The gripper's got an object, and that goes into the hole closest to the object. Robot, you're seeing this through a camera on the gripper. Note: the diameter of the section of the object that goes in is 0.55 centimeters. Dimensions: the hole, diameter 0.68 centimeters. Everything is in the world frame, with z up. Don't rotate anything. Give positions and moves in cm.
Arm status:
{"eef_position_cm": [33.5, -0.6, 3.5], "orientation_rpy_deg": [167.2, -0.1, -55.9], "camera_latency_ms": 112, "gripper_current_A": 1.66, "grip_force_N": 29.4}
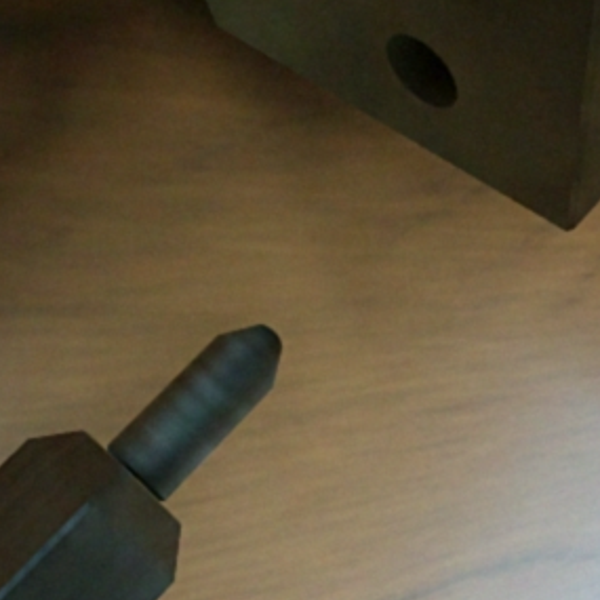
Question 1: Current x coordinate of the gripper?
33.5
